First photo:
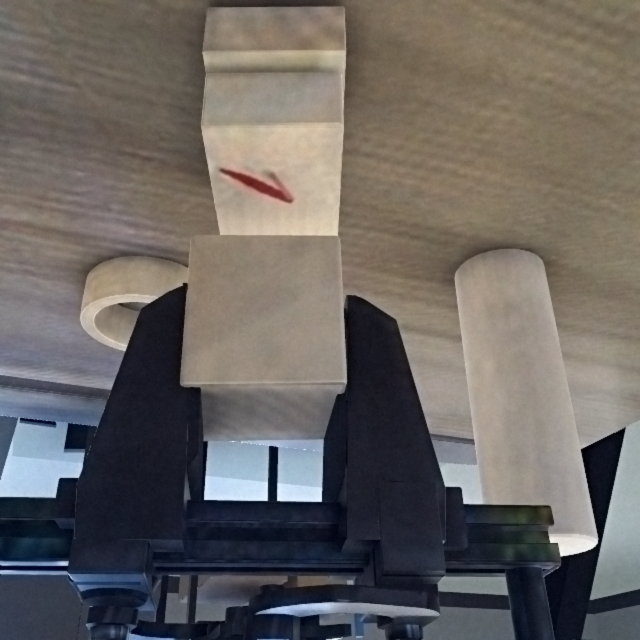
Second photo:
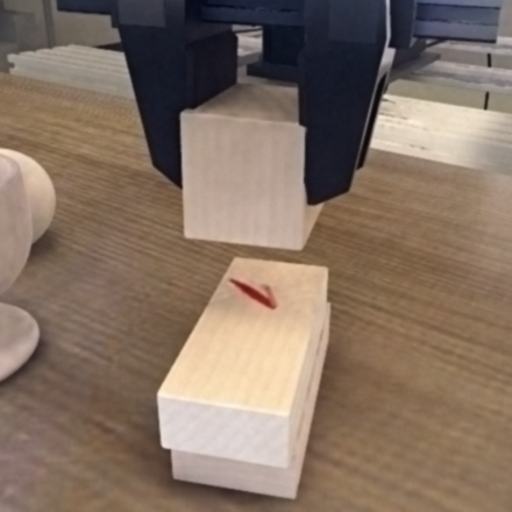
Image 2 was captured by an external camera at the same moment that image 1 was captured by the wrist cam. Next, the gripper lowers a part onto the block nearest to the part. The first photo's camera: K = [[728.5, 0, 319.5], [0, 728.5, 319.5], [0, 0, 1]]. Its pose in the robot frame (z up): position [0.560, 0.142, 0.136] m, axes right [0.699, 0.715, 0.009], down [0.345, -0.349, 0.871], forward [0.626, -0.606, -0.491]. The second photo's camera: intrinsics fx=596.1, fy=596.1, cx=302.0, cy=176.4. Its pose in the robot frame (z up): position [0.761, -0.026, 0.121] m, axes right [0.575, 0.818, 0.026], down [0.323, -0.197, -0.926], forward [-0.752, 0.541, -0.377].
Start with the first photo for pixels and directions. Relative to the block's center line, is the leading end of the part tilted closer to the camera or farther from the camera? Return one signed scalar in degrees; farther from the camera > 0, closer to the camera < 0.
0

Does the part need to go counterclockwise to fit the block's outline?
Yes

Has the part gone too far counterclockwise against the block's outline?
No

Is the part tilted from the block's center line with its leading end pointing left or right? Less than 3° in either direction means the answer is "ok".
ok

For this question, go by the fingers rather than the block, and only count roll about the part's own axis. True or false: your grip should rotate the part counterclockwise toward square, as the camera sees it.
False

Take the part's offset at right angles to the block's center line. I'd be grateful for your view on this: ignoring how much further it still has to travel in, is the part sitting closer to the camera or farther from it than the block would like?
closer

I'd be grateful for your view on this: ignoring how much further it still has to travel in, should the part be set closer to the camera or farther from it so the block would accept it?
farther
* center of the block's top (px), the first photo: [277, 217]
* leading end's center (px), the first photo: [265, 275]
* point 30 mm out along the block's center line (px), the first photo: [275, 328]
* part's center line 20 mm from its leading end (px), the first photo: [262, 362]
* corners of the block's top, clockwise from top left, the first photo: [199, 124], [345, 124], [335, 284], [227, 284]
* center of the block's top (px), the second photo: [256, 319]
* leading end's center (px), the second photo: [259, 218]
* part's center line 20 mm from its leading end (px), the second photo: [259, 144]
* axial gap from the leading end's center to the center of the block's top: 23.2 mm
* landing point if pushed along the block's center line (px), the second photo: [259, 295]
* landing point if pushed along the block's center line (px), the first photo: [268, 188]
